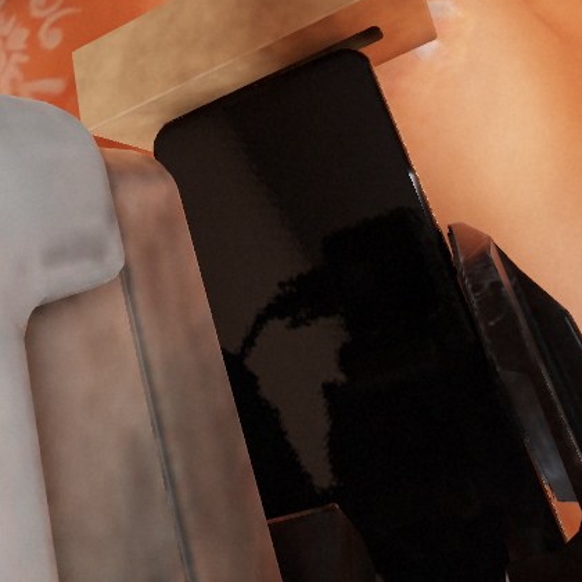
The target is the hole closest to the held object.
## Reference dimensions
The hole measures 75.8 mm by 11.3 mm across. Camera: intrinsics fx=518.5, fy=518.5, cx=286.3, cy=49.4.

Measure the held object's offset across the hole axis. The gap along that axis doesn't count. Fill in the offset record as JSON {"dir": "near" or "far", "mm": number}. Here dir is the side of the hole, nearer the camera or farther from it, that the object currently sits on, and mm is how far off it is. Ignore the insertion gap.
{"dir": "near", "mm": 2.2}
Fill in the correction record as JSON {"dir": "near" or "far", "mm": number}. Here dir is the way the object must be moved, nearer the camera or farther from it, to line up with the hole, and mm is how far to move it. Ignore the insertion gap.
{"dir": "far", "mm": 2.2}
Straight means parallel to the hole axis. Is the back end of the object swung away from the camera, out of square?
Yes
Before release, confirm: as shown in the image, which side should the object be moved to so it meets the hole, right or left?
Right
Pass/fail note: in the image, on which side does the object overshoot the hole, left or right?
Left
